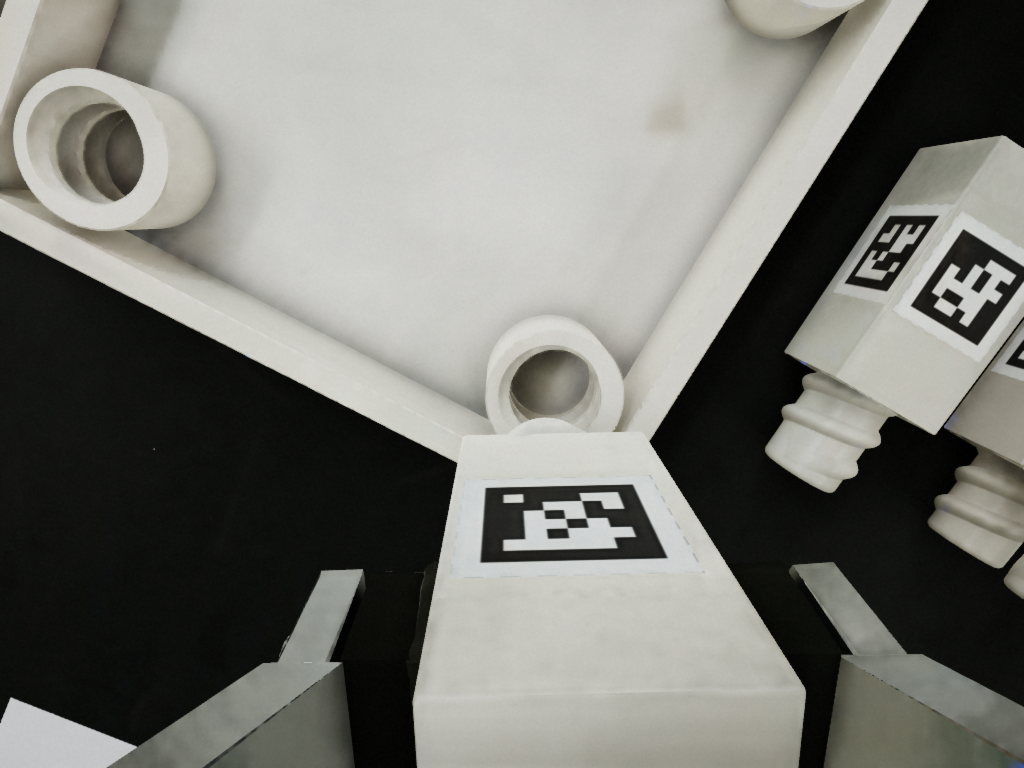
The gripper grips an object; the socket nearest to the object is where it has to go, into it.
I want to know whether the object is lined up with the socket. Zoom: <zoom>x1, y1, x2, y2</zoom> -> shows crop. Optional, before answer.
<zoom>280, 248, 800, 768</zoom>
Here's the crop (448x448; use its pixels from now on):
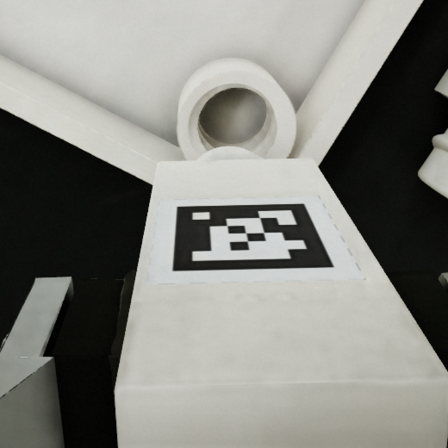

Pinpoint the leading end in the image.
(228, 184)

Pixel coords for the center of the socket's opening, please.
(233, 126)

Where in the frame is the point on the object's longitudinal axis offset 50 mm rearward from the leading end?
(246, 299)

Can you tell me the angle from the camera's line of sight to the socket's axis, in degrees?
15.9°

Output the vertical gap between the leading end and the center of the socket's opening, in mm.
18.9 mm

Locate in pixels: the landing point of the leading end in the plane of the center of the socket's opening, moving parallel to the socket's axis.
(223, 159)

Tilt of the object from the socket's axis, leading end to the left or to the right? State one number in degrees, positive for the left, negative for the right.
-0.4

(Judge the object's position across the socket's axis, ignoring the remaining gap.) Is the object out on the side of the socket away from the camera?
Yes

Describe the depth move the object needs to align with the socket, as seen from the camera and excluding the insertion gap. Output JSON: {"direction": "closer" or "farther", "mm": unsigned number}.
{"direction": "closer", "mm": 8.3}
